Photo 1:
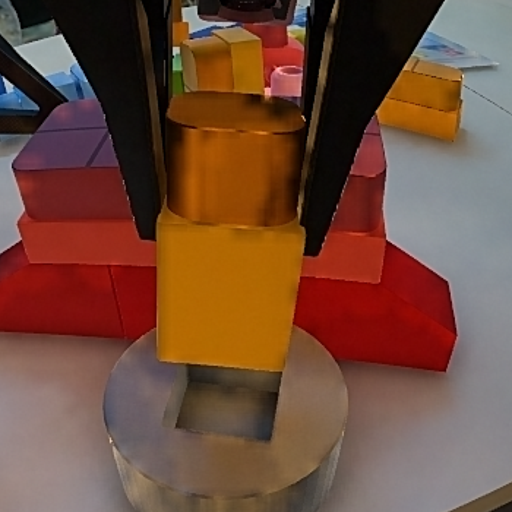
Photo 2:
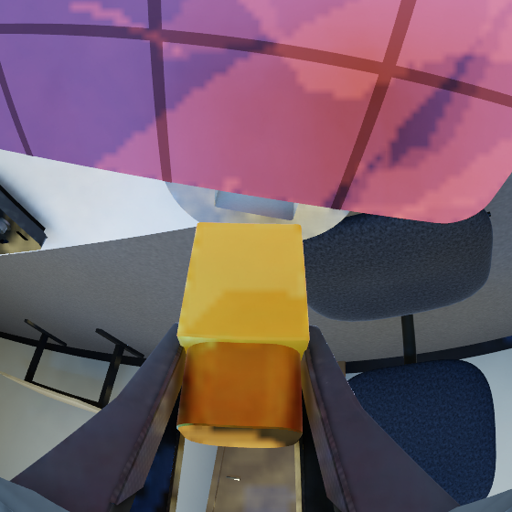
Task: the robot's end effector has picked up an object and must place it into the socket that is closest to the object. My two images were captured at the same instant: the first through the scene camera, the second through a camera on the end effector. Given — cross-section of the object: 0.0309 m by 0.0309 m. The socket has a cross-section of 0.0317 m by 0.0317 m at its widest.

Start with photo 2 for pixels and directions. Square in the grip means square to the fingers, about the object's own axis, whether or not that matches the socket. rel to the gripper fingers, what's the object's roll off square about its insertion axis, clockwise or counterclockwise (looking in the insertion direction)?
counterclockwise
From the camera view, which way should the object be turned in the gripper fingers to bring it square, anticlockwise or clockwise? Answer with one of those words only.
clockwise
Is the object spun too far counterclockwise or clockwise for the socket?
Counterclockwise
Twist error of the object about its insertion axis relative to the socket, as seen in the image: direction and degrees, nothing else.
counterclockwise 8°
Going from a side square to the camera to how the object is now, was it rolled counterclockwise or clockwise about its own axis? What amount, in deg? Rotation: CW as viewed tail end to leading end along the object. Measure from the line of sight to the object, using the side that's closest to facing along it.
counterclockwise, 2°
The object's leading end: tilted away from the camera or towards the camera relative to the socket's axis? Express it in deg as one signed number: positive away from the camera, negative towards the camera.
7
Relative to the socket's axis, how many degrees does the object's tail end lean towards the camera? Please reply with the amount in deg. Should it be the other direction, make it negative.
7
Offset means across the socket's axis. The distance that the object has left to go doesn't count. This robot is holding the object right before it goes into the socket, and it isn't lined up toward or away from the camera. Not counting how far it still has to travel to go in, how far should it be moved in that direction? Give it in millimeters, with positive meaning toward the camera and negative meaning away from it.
+2 mm
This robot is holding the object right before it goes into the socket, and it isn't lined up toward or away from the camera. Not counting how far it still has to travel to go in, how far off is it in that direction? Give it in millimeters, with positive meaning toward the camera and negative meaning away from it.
-2 mm
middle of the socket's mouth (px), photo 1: (224, 391)
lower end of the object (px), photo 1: (222, 328)
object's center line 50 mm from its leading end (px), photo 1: (234, 144)
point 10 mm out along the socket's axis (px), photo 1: (223, 368)
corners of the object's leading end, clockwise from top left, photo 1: (169, 290), (279, 300), (284, 373), (156, 361)
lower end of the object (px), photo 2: (249, 255)
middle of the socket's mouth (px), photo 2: (258, 187)
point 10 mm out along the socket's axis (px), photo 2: (255, 208)
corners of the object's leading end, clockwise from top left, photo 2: (196, 221), (301, 223), (293, 283), (206, 280)
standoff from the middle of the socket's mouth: 28 mm
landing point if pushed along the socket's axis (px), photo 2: (259, 192)
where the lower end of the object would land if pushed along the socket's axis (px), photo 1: (226, 397)
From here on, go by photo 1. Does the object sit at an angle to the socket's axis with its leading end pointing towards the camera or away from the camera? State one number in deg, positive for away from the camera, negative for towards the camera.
-6
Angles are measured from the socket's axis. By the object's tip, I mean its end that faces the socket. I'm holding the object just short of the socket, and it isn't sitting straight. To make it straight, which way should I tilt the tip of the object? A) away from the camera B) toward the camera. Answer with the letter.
A
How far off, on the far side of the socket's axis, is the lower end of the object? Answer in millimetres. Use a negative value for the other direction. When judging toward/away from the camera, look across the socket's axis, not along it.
-2
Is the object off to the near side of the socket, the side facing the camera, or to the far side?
near
